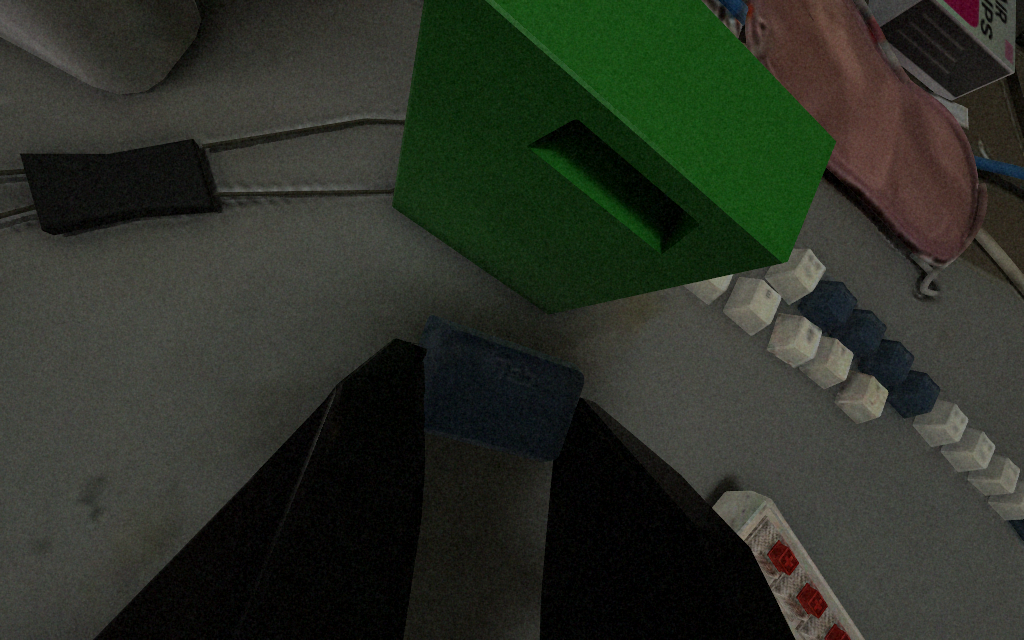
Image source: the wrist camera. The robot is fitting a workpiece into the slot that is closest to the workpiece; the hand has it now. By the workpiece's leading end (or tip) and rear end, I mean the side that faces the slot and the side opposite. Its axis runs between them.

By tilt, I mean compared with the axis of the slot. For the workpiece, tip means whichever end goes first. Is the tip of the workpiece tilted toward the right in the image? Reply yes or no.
no
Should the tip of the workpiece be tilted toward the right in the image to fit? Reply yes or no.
yes
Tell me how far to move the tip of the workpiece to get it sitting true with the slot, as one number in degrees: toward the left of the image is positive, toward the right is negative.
-10°
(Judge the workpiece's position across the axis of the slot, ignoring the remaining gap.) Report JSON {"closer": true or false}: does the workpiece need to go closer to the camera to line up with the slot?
{"closer": true}
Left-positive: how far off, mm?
1.9 mm
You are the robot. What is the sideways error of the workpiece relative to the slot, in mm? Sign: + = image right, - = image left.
-1.9 mm
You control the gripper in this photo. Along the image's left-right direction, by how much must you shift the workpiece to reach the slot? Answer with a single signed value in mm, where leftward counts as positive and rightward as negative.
-1.9 mm
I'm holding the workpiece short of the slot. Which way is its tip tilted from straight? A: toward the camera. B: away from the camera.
A
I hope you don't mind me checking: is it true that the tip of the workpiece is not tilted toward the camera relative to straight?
No
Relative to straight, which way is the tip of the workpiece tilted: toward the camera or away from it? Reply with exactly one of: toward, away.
toward
